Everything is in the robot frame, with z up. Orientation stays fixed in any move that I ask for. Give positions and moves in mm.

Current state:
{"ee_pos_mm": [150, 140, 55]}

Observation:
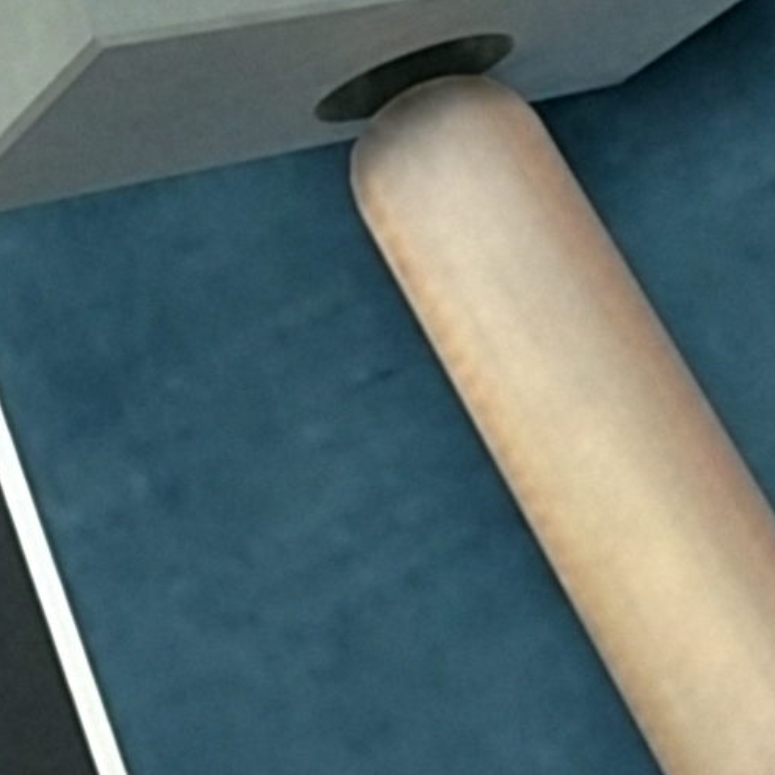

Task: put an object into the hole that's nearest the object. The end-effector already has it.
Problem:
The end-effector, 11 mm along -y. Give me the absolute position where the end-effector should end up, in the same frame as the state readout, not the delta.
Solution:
[150, 129, 55]
